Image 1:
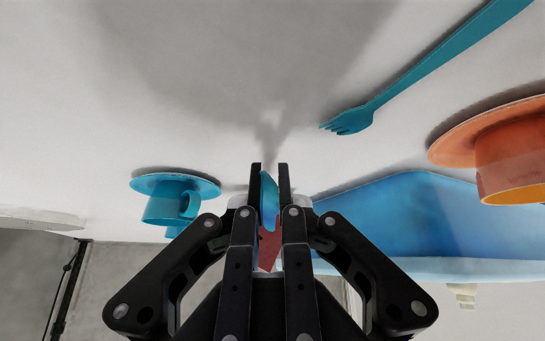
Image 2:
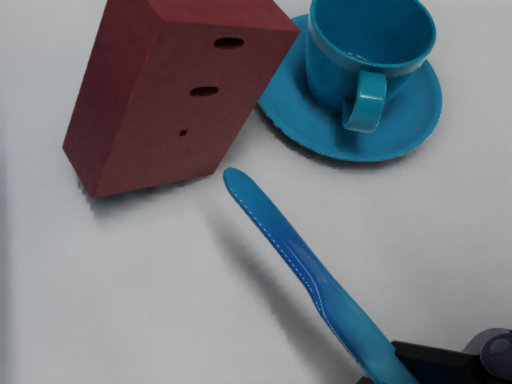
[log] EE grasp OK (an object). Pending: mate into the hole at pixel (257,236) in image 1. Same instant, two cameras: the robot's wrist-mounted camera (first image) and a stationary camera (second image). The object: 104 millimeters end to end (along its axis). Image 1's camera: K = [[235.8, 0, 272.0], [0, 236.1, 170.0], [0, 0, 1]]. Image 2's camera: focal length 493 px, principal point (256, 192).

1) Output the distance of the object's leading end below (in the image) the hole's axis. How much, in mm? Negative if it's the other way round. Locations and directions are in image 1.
-2.9

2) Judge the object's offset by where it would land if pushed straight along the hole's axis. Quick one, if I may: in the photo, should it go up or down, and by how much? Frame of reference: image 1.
Down, 2.9 mm

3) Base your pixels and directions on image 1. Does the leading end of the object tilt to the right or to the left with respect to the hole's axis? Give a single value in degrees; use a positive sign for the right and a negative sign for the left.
8.1

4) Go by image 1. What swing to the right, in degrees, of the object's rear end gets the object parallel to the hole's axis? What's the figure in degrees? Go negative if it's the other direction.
8.1

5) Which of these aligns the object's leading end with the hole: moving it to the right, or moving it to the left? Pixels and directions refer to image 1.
Left

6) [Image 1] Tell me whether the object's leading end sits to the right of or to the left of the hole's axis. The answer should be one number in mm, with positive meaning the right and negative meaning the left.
9.0

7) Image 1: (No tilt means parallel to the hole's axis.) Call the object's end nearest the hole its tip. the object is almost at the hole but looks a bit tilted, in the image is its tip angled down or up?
its tip is angled down.
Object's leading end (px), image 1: (269, 230)
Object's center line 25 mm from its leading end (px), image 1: (269, 220)
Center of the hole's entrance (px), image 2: (204, 91)
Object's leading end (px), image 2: (227, 169)
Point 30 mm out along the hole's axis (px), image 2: (251, 153)
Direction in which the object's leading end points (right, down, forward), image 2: [-0.63, -0.76, 0.14]
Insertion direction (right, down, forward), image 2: [-0.55, -0.75, 0.37]
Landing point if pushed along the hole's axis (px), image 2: (181, 106)
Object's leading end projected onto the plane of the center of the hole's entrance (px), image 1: (265, 233)

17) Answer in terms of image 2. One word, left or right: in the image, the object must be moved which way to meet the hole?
right
